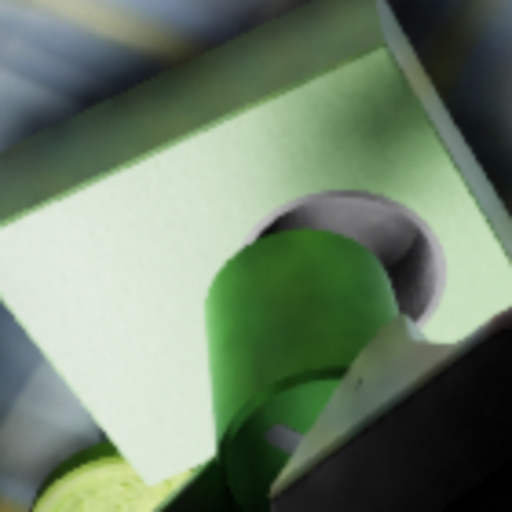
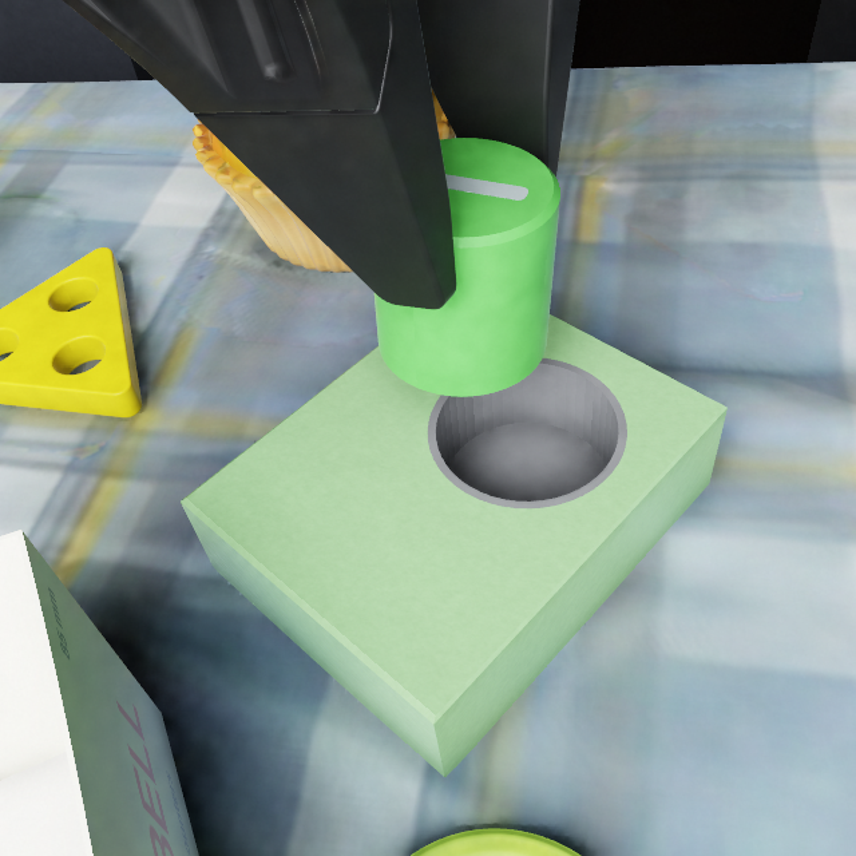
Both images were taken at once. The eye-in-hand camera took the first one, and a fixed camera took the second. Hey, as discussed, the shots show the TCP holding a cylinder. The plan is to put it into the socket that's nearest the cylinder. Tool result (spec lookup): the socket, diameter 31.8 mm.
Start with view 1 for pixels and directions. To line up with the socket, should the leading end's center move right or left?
Right
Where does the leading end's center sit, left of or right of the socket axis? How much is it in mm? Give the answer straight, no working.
Left, 6.8 mm
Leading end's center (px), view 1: (297, 303)
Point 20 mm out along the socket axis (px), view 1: (350, 369)
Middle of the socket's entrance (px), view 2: (526, 427)
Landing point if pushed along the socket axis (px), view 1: (292, 234)
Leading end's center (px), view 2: (462, 341)
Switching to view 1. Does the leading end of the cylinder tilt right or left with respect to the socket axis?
Left
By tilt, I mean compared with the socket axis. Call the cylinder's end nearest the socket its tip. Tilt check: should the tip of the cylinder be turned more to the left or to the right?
right
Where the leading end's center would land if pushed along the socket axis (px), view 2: (467, 405)
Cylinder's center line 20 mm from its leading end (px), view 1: (316, 402)
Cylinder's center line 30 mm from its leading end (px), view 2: (462, 184)
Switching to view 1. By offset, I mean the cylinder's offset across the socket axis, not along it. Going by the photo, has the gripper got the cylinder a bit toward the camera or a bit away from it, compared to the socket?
A bit toward the camera, 9.7 mm.
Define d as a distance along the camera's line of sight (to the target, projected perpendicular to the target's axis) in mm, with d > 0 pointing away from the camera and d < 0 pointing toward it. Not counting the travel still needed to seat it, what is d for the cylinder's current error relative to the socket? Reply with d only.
-9.7
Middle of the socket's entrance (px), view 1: (339, 279)
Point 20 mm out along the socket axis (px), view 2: (525, 346)
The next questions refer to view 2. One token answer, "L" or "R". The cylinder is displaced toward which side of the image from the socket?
L
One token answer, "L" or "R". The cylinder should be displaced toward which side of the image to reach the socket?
R
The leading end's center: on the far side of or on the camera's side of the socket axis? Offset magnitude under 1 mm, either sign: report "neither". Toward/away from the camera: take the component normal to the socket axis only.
Far side
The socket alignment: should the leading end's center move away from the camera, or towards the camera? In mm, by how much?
Towards, 6.0 mm
